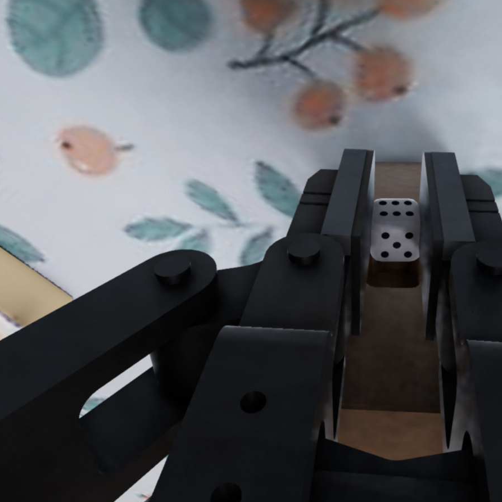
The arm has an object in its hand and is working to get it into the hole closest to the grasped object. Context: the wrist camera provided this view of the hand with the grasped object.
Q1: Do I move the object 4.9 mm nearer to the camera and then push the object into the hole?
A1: No. That move goes the wrong way. Turn the object 4° clockwise, as seen from its tail end. Move the object 4.9 mm further from the camera. Then push it straight in.
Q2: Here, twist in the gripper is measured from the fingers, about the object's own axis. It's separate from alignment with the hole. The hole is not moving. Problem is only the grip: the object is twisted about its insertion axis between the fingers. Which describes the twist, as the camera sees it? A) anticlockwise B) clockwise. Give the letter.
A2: A
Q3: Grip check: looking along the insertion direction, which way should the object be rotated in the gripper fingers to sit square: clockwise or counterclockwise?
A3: Clockwise
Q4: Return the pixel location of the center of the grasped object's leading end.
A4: [394, 250]
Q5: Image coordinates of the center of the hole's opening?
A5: [392, 269]
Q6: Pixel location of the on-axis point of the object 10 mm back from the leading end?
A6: [395, 216]
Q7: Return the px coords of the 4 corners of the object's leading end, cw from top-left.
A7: [370, 236], [415, 236], [420, 265], [371, 265]
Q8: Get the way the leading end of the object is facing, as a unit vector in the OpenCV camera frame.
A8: [0.01, 0.86, 0.51]
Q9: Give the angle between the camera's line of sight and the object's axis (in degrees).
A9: 52
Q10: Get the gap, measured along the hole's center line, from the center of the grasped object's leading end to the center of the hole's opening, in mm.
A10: 10.0
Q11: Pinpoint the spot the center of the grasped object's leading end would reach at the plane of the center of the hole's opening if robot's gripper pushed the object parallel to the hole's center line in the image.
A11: [393, 281]
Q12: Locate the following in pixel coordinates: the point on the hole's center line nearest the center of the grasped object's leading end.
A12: [393, 238]
